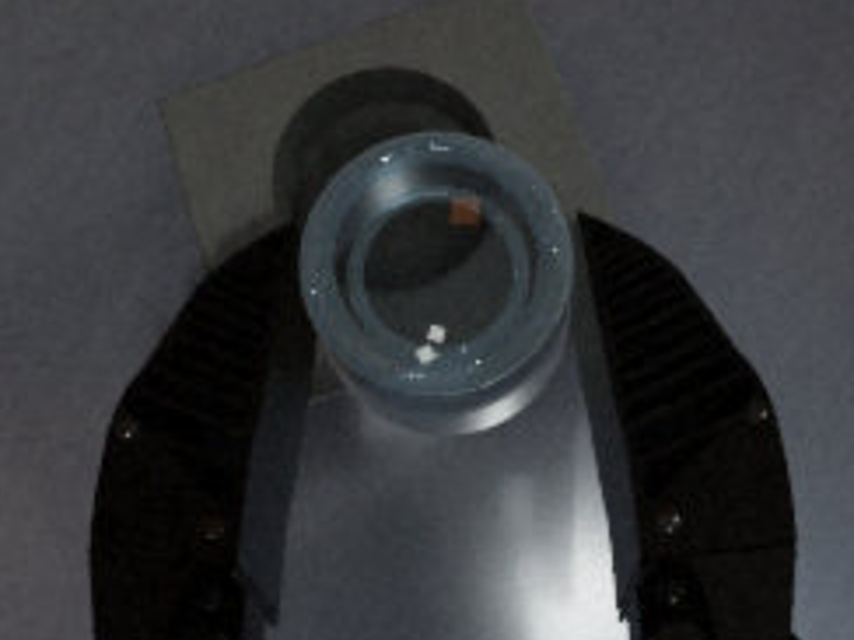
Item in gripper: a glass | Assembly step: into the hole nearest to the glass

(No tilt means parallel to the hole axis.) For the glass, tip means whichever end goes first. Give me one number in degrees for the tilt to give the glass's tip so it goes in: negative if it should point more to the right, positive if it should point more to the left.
+2°

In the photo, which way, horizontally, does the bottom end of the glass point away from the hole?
Right

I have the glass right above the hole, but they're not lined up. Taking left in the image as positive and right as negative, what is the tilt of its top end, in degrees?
2°

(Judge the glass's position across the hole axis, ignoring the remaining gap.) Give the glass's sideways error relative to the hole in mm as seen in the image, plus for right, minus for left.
+13 mm

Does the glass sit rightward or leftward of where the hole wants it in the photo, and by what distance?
Rightward, 13 mm

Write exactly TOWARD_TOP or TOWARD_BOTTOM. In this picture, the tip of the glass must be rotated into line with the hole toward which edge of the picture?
TOWARD_TOP

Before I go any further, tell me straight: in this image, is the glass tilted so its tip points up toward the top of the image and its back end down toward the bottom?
No

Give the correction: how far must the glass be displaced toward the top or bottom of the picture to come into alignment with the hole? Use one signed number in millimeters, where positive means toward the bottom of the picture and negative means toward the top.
-31 mm
